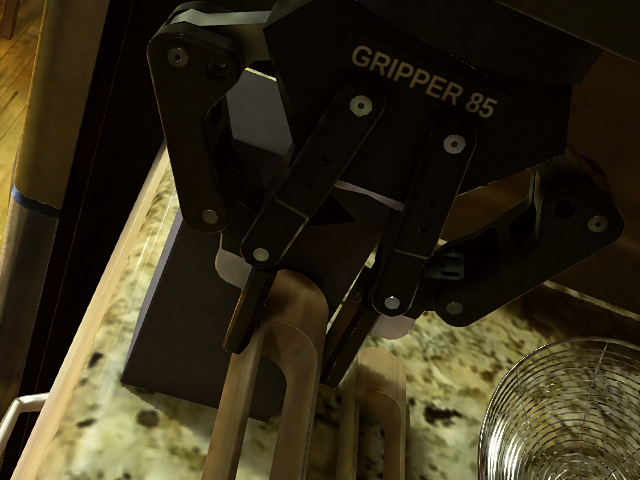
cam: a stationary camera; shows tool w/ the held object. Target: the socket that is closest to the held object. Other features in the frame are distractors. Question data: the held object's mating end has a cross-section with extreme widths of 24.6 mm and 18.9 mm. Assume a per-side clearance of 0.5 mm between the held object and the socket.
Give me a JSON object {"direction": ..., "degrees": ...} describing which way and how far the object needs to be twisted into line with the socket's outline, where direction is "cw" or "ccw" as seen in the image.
{"direction": "ccw", "degrees": 12}
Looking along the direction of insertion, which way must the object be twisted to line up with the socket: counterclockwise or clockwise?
counterclockwise
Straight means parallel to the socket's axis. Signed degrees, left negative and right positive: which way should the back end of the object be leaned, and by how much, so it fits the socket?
+4°
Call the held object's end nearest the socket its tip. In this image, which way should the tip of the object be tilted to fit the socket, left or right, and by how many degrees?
Left, 4 degrees
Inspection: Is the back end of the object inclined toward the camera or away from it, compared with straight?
The back end is inclined 2° toward the camera.
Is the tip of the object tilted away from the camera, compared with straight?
Yes
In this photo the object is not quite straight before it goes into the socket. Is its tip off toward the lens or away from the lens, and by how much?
Away from the lens, 2°
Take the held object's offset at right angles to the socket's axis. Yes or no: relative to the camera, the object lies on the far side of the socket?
No
